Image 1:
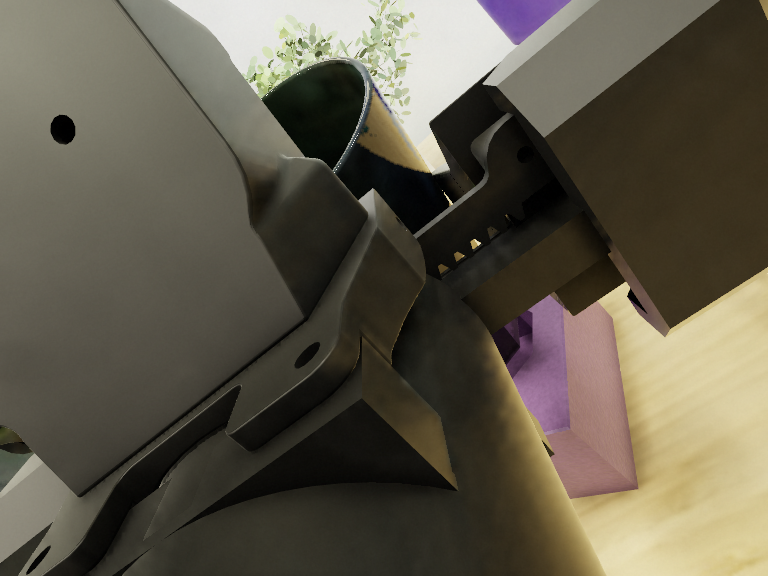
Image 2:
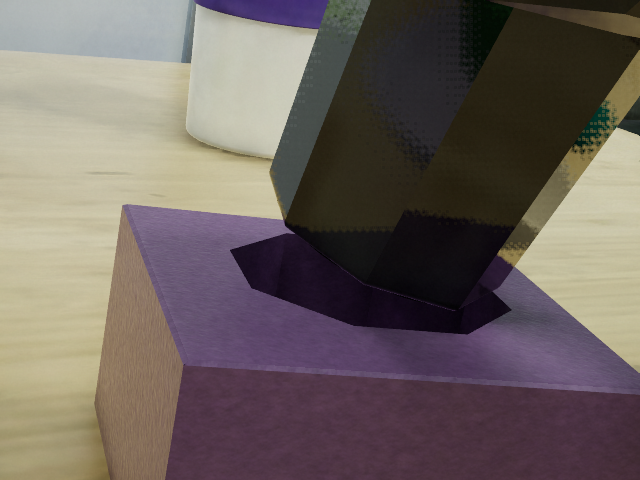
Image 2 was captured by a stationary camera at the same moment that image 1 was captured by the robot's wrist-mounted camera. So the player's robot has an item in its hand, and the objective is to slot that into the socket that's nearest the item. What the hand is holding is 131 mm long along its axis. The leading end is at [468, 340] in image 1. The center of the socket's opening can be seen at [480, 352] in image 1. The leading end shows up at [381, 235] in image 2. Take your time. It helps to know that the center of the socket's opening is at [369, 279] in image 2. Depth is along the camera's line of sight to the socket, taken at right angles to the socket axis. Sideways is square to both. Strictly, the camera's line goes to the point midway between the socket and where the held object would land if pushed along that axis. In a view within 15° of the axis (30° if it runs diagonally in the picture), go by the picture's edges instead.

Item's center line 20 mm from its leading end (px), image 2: [424, 155]
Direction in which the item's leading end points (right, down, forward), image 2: [-0.41, 0.81, 0.41]

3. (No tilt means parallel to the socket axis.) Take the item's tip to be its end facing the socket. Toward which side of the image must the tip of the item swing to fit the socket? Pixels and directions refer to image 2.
Right

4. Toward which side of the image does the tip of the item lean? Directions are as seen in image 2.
Left
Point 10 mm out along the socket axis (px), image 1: [467, 340]
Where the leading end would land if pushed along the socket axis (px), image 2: [372, 280]

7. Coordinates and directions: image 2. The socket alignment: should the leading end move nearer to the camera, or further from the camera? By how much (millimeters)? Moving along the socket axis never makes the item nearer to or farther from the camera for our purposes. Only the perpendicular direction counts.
0.1 mm nearer
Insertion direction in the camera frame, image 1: [0.69, 0.59, 0.41]
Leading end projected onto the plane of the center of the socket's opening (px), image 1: [481, 351]

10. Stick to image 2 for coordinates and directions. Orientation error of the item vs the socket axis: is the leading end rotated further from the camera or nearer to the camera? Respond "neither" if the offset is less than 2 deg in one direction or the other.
Further

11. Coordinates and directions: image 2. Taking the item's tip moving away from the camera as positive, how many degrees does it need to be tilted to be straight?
-9°
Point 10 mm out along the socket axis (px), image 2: [378, 235]
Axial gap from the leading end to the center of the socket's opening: 10.0 mm

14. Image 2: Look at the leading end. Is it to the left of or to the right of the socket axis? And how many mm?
0.6 mm right

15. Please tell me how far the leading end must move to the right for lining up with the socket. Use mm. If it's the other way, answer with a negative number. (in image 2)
-0.6

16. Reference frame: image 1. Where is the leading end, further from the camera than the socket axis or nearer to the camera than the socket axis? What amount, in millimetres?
0.4 mm nearer
